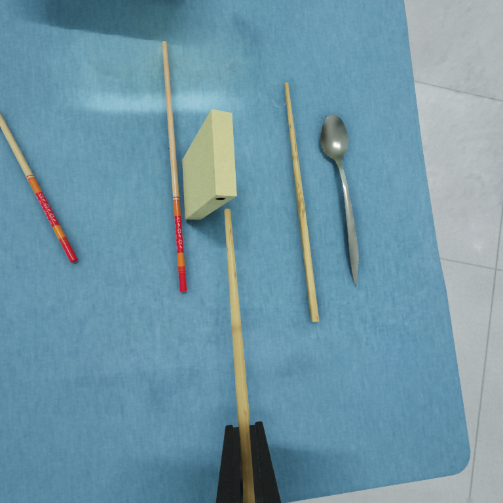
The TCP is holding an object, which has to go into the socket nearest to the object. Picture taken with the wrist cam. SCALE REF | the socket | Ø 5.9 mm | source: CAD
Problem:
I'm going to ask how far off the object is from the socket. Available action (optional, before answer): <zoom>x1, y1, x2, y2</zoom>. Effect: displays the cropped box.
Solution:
<zoom>180, 170, 280, 270</zoom>
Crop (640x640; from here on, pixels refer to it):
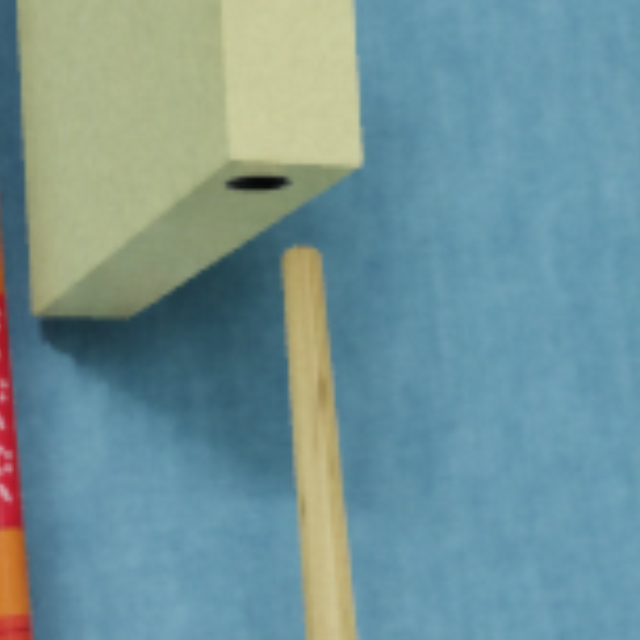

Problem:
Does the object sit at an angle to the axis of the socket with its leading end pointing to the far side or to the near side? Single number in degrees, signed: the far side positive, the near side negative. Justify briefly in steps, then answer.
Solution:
If it were straight, the object would be seen about 79° from end-on
It's seen about 68° from end-on
Its rear end leans 79 - 68 = 11° to the near side, so its leading end points to the far side
So: 11

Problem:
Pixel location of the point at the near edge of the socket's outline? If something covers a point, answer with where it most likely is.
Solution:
[257, 176]

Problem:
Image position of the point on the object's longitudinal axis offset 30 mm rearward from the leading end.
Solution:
[323, 537]

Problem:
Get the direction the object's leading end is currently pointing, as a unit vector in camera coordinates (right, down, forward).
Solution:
[-0.09, -0.97, 0.23]

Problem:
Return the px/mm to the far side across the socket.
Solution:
2.4

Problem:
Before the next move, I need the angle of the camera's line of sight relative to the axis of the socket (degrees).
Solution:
76°

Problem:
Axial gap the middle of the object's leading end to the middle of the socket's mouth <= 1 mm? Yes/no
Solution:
No

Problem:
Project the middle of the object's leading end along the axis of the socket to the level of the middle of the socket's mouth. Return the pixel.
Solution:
[297, 181]

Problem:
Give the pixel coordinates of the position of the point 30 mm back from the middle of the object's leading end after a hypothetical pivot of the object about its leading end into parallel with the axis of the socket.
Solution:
[317, 545]

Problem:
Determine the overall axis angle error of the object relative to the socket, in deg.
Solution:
11°
